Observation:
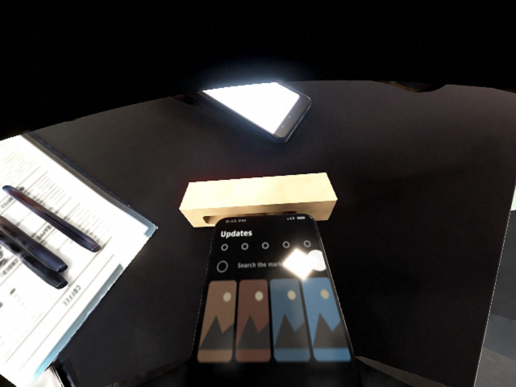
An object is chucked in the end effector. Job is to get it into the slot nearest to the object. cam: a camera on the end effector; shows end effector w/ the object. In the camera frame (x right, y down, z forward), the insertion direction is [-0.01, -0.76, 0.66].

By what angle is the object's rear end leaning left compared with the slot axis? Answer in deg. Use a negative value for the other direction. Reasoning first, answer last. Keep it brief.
Leading end at (264, 216)
50 mm back along its center line: (267, 290)
If it were straight, that would be at (267, 290)
The difference has a component of 0.6 px right
At about 1.73 px/mm, that's 0.6 / 1.73 = 0.3 mm
Its rear end leans asin(0.3 / 50) = 0° that way
Answer: 0

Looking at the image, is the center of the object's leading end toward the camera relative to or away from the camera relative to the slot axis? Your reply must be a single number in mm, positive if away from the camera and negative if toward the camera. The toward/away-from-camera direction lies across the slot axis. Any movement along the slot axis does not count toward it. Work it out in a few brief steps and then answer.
Leading end at (264, 216), slot at (250, 217)
Gap along the axis ≈ 4.8 mm
Pushed straight in, it lands at (264, 211)
Its miss has a component of 5.8 px toward the camera
Scale that way ≈ 0.67 px/mm
Offset = 5.8 / 0.67 = 8.7 mm
Answer: -8.7

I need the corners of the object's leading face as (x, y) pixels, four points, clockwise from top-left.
(221, 216), (308, 211), (306, 217), (223, 221)

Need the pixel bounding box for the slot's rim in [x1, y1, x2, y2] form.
[201, 210, 298, 224]

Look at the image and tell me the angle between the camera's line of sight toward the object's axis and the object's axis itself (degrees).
58 degrees

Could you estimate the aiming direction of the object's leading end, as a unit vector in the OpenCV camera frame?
[-0.01, -0.76, 0.65]

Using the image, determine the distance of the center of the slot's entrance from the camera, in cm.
13.6 cm
